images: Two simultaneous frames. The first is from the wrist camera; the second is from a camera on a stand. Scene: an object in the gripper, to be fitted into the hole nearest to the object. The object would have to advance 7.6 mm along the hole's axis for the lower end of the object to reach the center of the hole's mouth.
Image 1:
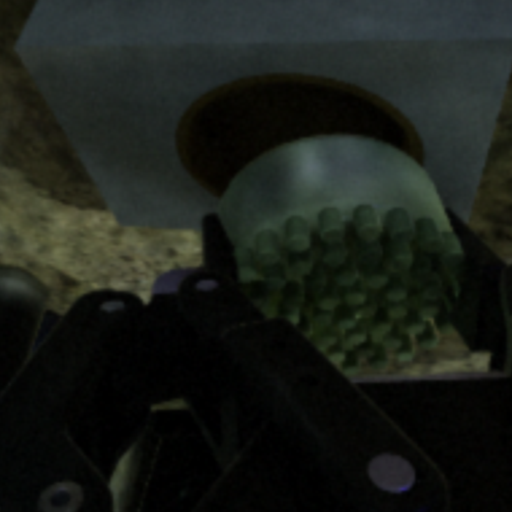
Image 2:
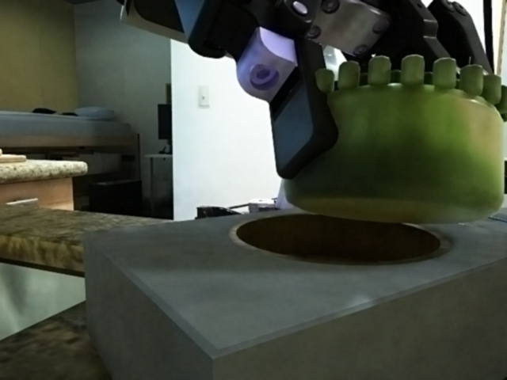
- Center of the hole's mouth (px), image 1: (295, 159)
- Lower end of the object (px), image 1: (321, 209)
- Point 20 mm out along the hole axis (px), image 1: (288, 221)
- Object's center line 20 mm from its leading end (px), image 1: (333, 265)
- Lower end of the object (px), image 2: (383, 213)
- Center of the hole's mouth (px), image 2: (333, 232)
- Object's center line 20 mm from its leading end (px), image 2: (386, 148)
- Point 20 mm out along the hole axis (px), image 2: (335, 169)
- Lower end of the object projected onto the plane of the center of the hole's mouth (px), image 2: (382, 238)
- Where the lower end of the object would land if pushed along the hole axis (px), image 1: (323, 187)

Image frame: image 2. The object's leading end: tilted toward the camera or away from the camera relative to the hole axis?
Toward

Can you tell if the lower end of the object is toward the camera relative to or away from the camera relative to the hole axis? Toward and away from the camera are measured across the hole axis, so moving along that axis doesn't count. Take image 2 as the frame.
Toward

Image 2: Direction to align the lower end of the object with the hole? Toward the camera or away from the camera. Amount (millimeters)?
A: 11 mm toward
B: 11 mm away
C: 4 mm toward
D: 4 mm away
D

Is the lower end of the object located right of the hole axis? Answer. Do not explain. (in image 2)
Yes
